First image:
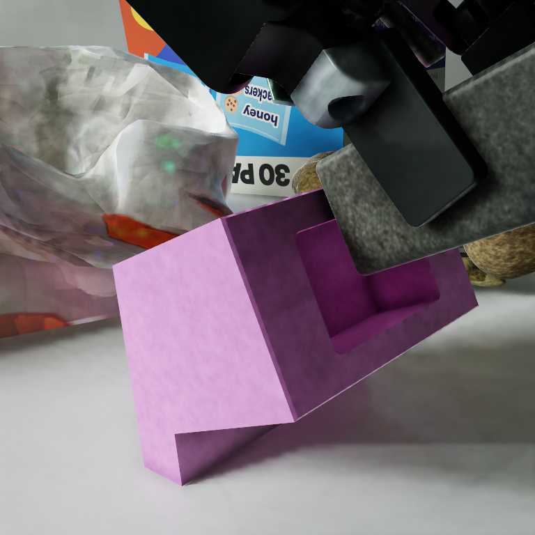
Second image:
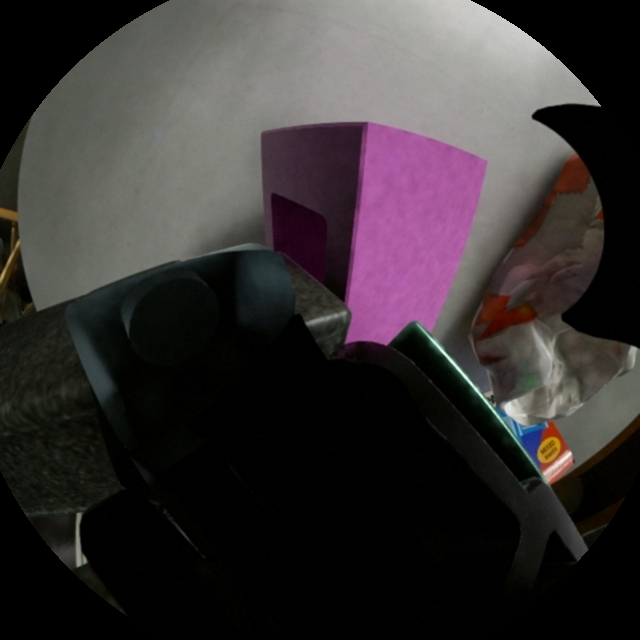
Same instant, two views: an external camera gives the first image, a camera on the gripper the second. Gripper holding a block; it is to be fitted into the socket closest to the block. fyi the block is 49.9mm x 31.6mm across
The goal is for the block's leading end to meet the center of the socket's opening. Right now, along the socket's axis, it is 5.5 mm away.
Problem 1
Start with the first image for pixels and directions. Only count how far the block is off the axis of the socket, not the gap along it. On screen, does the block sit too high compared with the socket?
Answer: Yes
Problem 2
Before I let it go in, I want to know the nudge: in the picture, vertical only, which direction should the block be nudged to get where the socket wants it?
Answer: Down
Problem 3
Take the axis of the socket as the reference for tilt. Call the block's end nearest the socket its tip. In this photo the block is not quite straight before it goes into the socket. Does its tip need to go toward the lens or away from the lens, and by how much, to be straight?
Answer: Toward the lens, 8°
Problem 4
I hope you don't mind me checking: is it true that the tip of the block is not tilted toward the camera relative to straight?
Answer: Yes
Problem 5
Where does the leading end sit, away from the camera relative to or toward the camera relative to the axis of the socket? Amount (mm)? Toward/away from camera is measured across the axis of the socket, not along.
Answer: Away, 11.7 mm
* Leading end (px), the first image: (395, 198)
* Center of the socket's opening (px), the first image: (374, 268)
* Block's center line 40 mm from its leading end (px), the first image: (515, 147)
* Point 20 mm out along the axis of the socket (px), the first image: (435, 251)
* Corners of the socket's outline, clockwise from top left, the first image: (292, 233), (404, 194), (442, 297), (337, 357)
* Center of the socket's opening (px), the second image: (294, 282)
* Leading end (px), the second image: (303, 350)
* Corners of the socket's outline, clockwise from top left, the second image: (270, 191), (327, 217), (319, 370), (278, 315)
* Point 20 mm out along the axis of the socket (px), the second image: (231, 302)
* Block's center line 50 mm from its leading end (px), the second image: (131, 406)
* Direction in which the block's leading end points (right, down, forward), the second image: [0.82, -0.24, 0.51]
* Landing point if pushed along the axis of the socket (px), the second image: (320, 343)
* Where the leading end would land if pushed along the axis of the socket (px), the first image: (380, 203)
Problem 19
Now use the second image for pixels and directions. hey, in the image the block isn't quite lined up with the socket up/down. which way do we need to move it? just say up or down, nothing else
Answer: up
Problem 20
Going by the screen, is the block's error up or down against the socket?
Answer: The error is down on the screen.
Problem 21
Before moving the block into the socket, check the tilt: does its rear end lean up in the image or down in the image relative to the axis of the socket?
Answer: Up
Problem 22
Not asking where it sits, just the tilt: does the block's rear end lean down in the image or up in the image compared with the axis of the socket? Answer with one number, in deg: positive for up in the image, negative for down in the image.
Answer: +4
